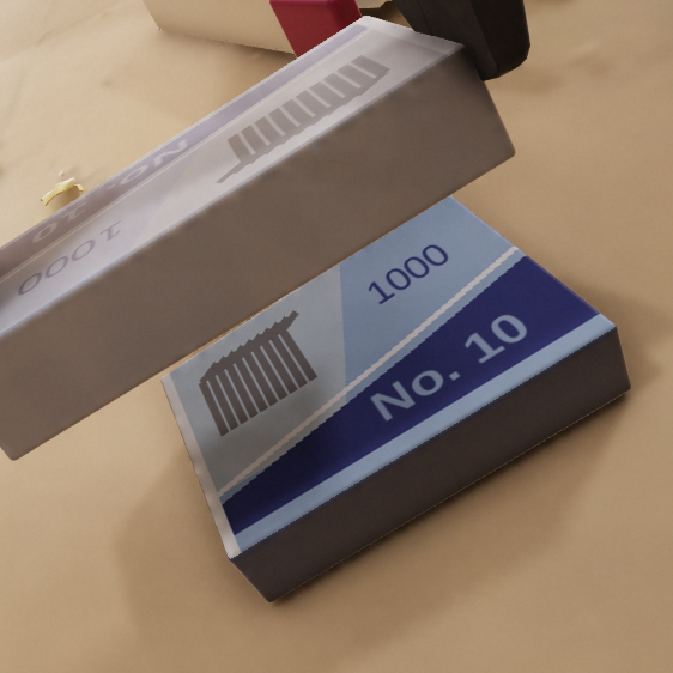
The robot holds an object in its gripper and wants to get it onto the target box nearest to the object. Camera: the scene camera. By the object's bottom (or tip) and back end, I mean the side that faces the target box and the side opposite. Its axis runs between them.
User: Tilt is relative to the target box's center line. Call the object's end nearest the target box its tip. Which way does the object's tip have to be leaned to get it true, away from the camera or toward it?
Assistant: Away

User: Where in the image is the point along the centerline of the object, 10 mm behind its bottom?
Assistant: (196, 187)

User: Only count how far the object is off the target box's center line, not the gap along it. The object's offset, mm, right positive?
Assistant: -6 mm

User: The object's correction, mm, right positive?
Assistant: 6 mm

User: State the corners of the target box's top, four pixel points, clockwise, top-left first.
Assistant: (148, 376), (444, 189), (630, 322), (229, 562)

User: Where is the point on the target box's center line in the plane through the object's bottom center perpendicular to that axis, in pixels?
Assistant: (280, 231)

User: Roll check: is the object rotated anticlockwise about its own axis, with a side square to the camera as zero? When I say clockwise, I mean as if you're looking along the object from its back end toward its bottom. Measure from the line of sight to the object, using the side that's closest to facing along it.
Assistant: Yes

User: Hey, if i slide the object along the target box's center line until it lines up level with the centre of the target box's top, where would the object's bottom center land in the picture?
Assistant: (310, 371)

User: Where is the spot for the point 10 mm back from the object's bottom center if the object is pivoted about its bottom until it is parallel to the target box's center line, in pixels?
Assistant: (201, 196)

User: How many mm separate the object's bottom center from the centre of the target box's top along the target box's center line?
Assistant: 25 mm

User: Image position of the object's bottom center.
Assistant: (237, 254)
